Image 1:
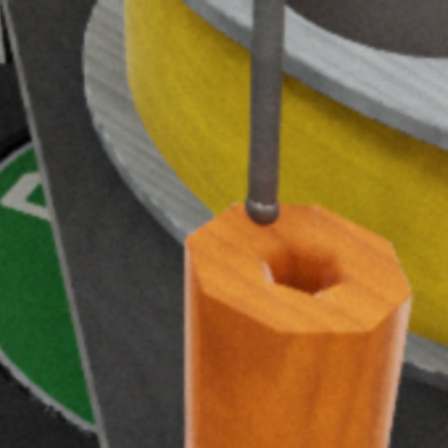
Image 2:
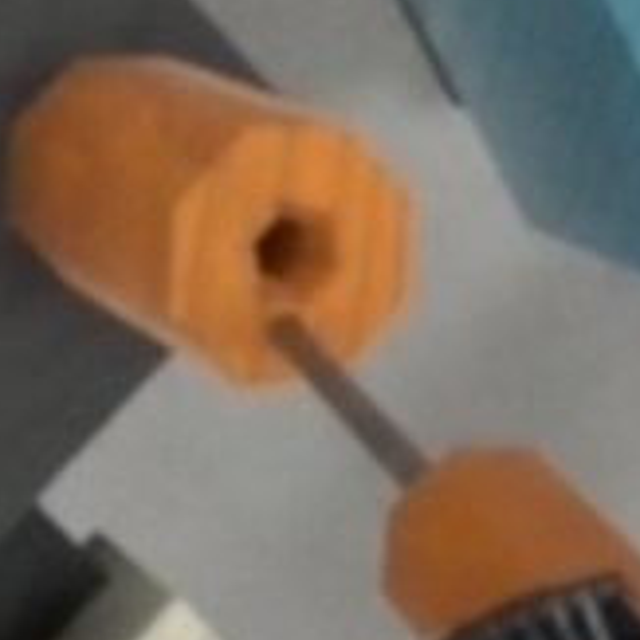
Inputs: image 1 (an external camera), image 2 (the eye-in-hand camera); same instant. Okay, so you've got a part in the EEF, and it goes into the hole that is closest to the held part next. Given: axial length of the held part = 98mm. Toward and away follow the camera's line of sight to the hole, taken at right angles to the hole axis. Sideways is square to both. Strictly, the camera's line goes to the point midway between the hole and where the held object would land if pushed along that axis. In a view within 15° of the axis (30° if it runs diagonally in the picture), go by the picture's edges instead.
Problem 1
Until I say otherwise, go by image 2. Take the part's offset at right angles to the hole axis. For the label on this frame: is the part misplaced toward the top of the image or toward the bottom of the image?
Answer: Bottom
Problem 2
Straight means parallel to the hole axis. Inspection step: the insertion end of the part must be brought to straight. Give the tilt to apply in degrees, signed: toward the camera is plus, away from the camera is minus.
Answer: 3.4°
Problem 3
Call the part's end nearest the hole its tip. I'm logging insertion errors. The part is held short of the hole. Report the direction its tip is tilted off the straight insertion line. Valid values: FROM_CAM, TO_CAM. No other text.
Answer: FROM_CAM
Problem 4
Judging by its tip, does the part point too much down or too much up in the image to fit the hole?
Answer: up
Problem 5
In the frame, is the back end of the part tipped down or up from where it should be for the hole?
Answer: down
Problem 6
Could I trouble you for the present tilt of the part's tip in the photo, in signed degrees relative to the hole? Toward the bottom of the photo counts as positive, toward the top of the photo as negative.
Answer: -7.5°
